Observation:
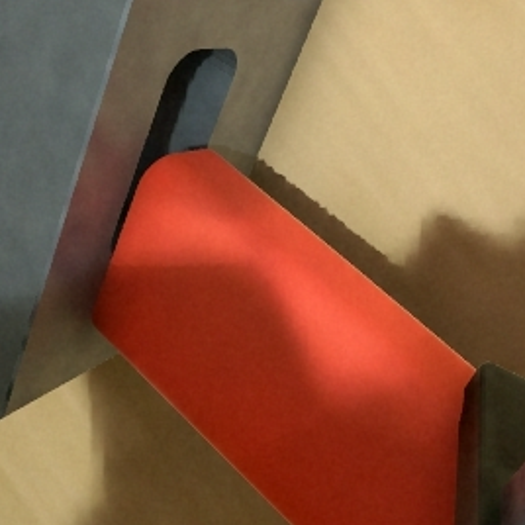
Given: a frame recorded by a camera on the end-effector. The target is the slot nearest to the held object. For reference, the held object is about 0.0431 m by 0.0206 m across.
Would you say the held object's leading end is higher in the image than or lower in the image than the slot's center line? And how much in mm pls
lower, 16 mm

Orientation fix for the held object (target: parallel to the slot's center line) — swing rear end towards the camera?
no

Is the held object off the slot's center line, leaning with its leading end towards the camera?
no

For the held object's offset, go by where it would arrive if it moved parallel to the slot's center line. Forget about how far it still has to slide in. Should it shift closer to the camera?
Yes

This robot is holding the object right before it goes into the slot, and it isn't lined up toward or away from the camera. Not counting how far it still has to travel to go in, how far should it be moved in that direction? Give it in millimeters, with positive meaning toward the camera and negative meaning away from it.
+8 mm

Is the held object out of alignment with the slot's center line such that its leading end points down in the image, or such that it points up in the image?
up

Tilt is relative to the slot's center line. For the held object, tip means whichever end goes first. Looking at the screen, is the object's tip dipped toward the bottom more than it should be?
No
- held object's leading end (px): (153, 240)
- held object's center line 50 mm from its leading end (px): (336, 409)
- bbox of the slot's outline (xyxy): [110, 48, 237, 257]
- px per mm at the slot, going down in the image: 5.2
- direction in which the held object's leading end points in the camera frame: [-0.72, -0.58, 0.38]
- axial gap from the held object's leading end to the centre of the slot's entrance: 3 mm
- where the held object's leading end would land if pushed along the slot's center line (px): (142, 233)
